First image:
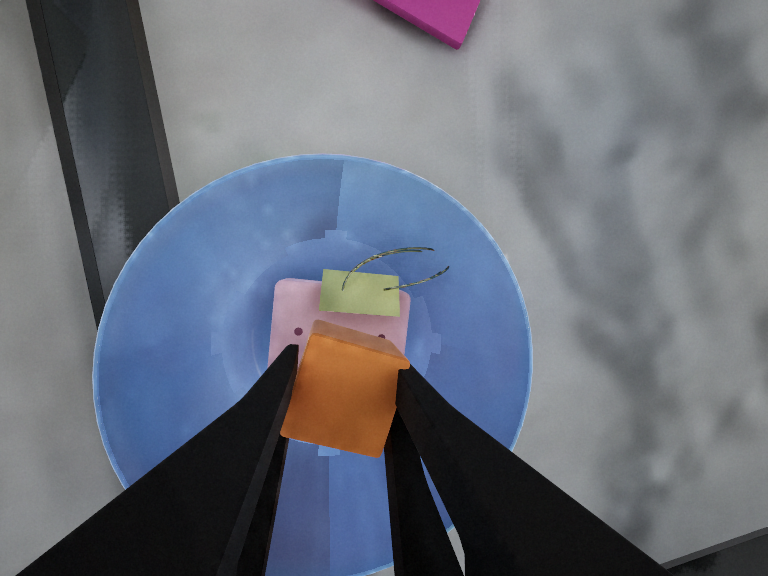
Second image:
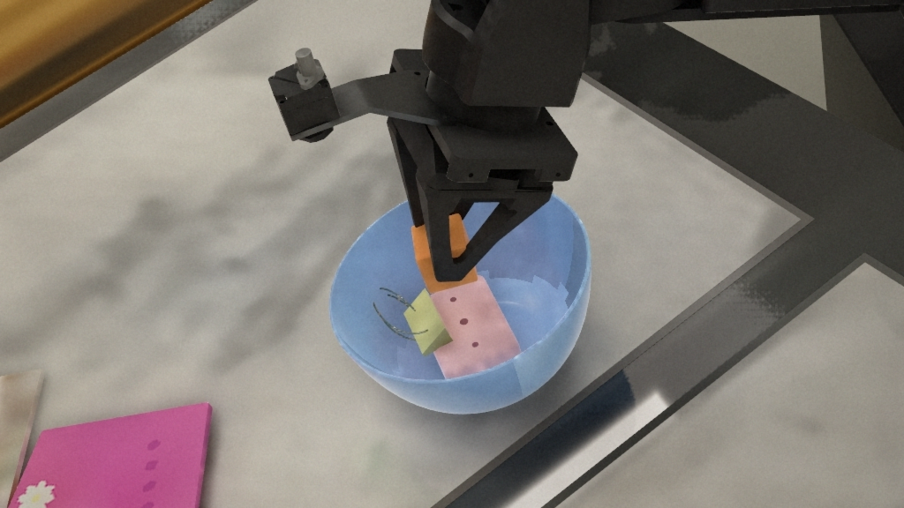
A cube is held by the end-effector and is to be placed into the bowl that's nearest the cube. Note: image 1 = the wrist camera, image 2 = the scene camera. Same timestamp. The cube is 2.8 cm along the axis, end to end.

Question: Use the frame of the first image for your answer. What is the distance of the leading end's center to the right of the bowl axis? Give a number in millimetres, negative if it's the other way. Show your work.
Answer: Leading end at [341, 368], bowl at [337, 372]
Gap along the axis ≈ 2.1 mm
Pushed straight in, it lands at [341, 366]
Its miss has a component of 5.5 px to the right
Scale that way ≈ 2.96 px/mm
Offset = 5.5 / 2.96 = 1.9 mm
=> 1.9

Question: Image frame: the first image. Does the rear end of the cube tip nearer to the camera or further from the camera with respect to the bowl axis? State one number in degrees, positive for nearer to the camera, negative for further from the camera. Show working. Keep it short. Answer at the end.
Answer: Leading end at [341, 368]
20 mm back along its center line: [345, 388]
If it were straight, that would be at [346, 387]
The difference has a component of 1.2 px further from the camera
At about 3.51 px/mm, that's 1.2 / 3.51 = 0.3 mm
Its rear end leans asin(0.3 / 20) = 1° that way, so its leading end points nearer to the camera
=> -1

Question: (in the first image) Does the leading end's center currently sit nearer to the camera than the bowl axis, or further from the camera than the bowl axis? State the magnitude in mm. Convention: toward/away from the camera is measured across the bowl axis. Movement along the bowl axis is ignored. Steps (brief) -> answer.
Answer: The first image: leading end at [341, 368], bowl at [337, 372]
The second image: leading end at [451, 270], bowl at [456, 273]
Let g be the gap along the axis, d the offset away from the first image's camera, and s the offset to the right in the first image
s ≈ 1.8 mm
In the first image it looks -1.2 mm out along the axis: 0.27 g + 0.96 d - 0.03 s = -1.2
In the second image it looks 2.3 mm out along the axis: 0.71 g + 0.23 d + 0.66 s = 2.3
Solving: g = 2.1 mm, d = -1.8 mm
=> nearer, 1.8 mm
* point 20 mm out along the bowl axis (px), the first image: [340, 392]
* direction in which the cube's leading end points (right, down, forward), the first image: [-0.17, -0.05, 0.98]
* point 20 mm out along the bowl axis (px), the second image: [446, 248]
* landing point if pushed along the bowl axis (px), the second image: [452, 273]

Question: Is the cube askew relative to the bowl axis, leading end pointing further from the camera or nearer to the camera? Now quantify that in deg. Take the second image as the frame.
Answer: 0°
